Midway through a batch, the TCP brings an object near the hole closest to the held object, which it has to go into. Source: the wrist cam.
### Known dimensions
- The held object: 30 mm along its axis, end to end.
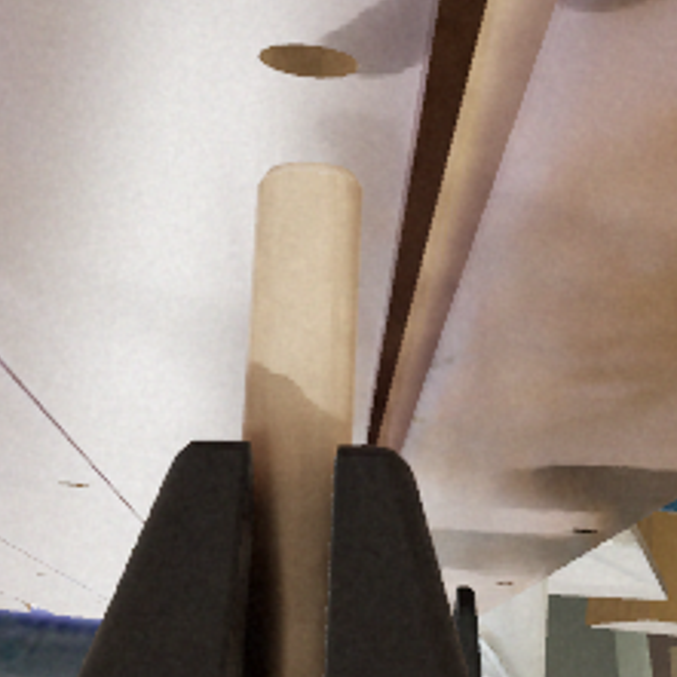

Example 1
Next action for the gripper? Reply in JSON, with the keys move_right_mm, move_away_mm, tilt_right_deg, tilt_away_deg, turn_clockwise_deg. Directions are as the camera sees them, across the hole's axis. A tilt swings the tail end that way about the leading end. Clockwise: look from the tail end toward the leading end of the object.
{"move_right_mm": -0.8, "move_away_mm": -2.9, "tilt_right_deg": -4, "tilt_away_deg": 1, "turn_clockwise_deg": 0}
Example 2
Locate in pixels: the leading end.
[310, 174]
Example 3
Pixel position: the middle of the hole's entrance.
[308, 61]
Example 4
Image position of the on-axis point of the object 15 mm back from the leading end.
[296, 456]
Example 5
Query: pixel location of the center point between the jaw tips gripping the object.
[293, 501]
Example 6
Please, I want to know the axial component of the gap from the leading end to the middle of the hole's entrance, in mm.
5.4
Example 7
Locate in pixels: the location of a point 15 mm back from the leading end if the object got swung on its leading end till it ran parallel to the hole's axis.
[278, 456]
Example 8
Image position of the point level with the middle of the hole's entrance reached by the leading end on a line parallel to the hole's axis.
[321, 80]
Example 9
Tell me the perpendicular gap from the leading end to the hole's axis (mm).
3.0
